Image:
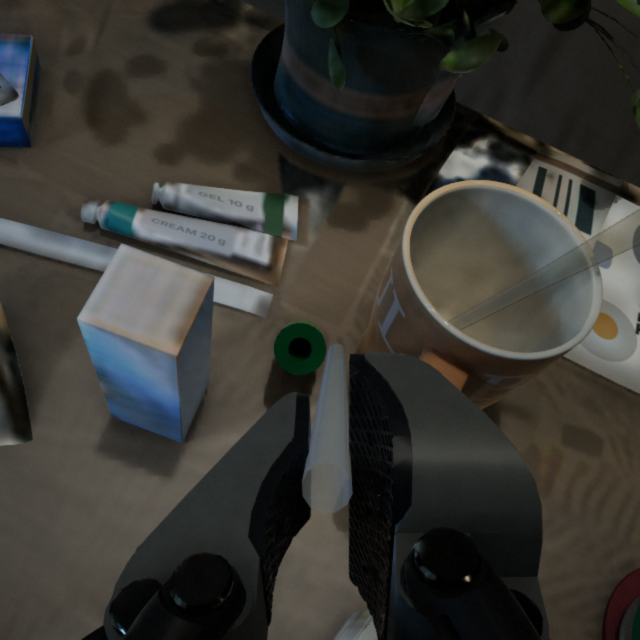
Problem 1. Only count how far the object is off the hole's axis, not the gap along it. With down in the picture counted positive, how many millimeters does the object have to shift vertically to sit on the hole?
1.3 mm

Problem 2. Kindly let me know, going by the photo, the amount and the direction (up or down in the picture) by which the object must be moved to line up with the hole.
Down, 1.3 mm

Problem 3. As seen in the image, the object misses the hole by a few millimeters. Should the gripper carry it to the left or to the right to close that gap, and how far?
To the left, 17.0 mm

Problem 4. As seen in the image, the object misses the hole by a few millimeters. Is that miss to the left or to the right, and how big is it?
To the right, 17.0 mm

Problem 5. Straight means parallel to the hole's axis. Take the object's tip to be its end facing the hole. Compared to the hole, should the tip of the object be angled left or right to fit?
Left.
